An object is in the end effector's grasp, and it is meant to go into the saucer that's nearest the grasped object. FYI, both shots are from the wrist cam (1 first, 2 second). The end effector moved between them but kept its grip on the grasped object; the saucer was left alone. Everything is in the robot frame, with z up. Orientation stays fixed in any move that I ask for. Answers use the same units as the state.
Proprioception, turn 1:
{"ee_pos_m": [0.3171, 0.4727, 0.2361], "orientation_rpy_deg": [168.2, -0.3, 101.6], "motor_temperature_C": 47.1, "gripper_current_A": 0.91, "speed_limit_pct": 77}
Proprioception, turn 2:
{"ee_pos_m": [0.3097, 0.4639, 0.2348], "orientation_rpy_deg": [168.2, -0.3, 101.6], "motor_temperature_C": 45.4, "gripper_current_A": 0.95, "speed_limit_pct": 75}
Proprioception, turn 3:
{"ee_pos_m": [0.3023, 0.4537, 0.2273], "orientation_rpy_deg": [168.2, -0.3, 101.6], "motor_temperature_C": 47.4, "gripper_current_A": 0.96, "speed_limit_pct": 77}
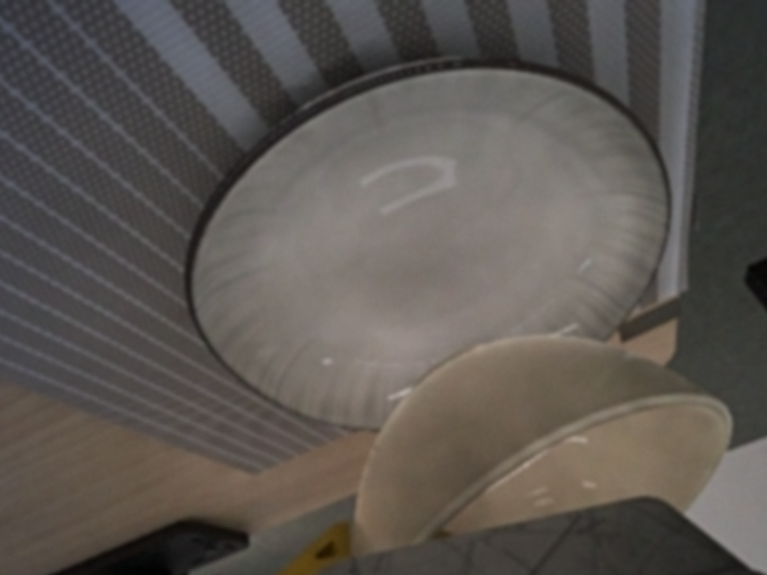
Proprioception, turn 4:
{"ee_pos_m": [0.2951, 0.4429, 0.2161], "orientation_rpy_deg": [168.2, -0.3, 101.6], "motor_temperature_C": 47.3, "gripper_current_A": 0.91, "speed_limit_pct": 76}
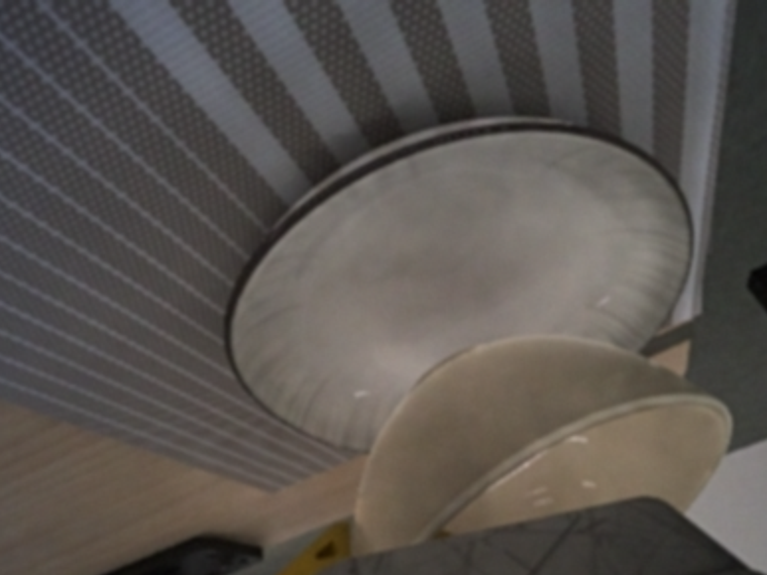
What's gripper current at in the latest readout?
0.91 A
